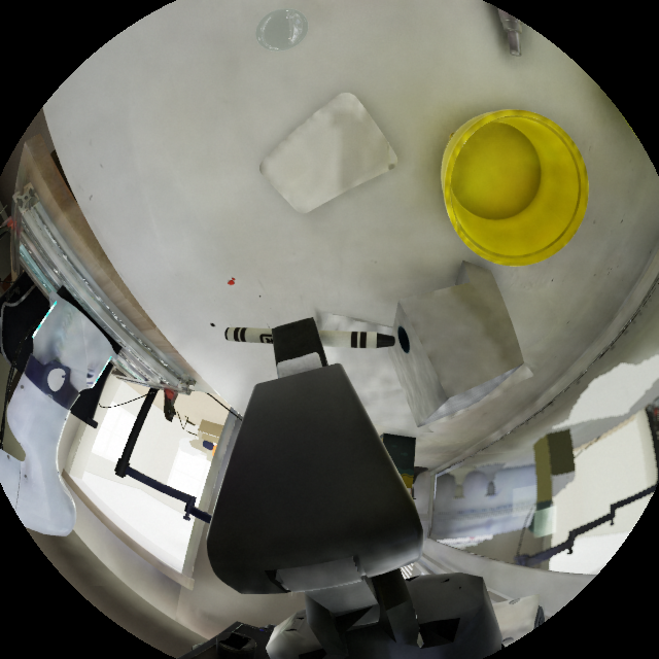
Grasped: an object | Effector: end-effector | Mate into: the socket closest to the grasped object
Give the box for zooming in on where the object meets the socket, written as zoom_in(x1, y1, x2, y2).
zoom_in(330, 290, 440, 400)
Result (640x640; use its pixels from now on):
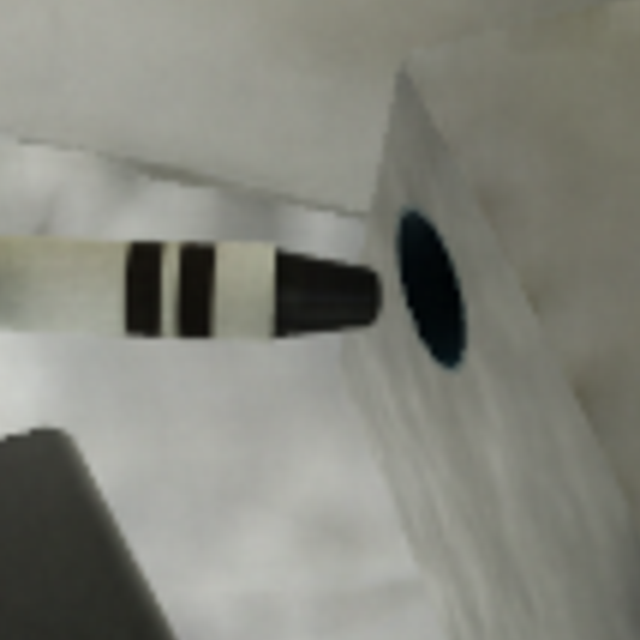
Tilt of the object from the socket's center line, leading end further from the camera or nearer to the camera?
Nearer
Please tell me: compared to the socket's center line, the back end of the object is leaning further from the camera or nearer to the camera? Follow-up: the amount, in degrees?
Further, 13°
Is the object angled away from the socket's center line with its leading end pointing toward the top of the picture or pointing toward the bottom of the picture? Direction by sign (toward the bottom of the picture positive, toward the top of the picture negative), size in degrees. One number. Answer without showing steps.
18
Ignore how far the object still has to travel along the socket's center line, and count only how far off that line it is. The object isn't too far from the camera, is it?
Yes, it is.
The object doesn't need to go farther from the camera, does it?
No, it doesn't.
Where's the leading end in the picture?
(380, 297)
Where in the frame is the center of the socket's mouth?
(430, 290)
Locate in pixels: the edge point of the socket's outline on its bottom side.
(451, 368)
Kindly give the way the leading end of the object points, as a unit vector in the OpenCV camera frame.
[0.98, 0.03, -0.19]
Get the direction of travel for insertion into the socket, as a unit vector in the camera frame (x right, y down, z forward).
[0.96, -0.25, 0.07]
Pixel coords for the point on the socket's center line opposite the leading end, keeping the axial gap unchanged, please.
(401, 298)
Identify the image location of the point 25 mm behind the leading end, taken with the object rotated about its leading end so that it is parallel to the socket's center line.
(84, 381)
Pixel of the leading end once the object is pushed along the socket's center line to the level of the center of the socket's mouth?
(407, 289)
